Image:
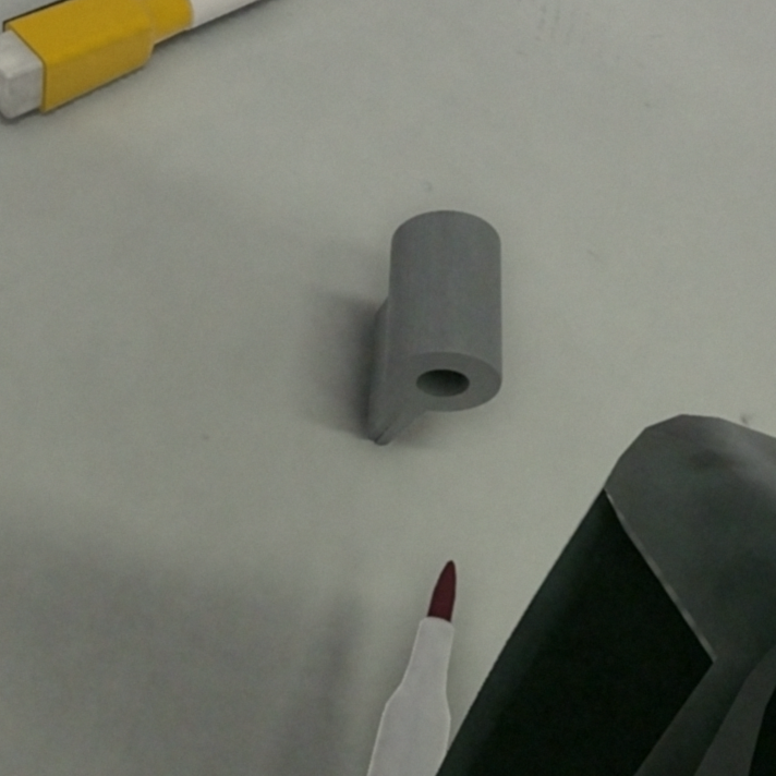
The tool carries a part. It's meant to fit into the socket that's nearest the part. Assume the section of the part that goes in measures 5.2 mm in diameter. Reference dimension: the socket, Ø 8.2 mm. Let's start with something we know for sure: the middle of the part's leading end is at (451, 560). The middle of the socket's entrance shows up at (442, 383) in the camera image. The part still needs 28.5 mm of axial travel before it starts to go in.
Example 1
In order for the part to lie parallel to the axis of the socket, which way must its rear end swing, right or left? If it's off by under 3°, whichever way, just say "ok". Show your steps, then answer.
Leading end at (451, 560)
20 mm back along its center line: (420, 702)
If it were straight, that would be at (449, 706)
The difference has a component of 29.2 px left
At about 7.76 px/mm, that's 29.2 / 7.76 = 3.8 mm
Its rear end leans asin(3.8 / 20) = 11° that way, so its leading end points right
So: Right
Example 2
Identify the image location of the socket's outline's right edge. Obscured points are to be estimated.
(469, 383)
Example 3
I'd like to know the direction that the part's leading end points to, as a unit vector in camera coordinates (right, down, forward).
[0.24, -0.85, 0.46]
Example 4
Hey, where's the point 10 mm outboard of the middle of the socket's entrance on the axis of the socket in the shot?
(441, 441)
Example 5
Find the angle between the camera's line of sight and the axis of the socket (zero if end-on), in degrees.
59°
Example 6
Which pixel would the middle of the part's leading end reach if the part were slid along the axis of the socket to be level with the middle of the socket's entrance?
(454, 383)
